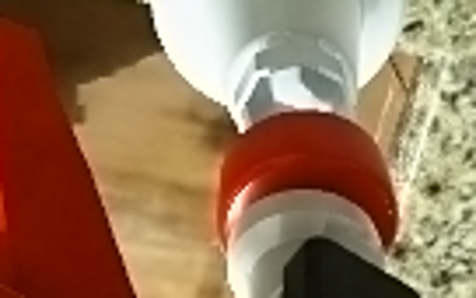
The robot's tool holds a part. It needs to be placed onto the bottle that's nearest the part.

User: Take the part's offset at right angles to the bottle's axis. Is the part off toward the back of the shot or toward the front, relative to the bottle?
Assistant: Toward the back

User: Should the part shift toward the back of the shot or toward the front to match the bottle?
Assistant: Toward the front

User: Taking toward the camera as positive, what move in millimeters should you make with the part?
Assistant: 4.7 mm
